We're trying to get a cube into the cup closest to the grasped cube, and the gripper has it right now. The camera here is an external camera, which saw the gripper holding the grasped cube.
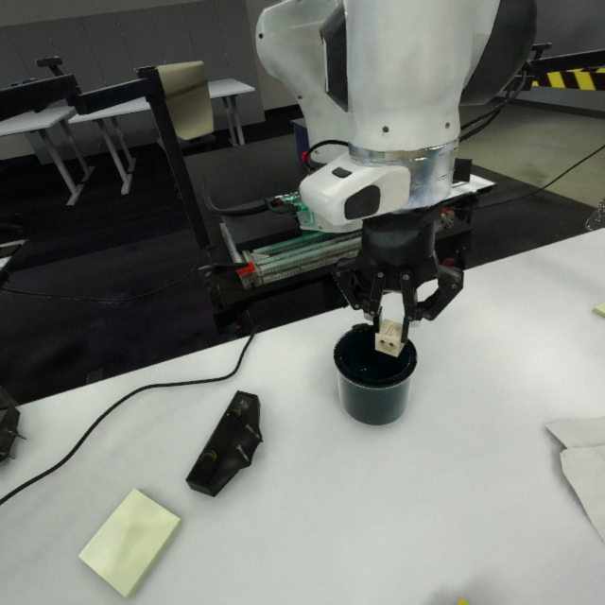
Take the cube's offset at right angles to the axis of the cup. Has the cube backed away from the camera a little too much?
Yes
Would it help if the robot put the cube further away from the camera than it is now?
No
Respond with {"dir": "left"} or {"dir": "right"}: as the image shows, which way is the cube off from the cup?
{"dir": "right"}
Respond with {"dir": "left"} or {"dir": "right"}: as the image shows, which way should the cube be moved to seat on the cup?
{"dir": "left"}
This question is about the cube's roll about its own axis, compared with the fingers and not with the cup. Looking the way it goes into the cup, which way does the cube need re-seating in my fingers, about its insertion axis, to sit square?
Counterclockwise
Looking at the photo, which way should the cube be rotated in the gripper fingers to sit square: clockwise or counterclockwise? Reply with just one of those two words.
counterclockwise
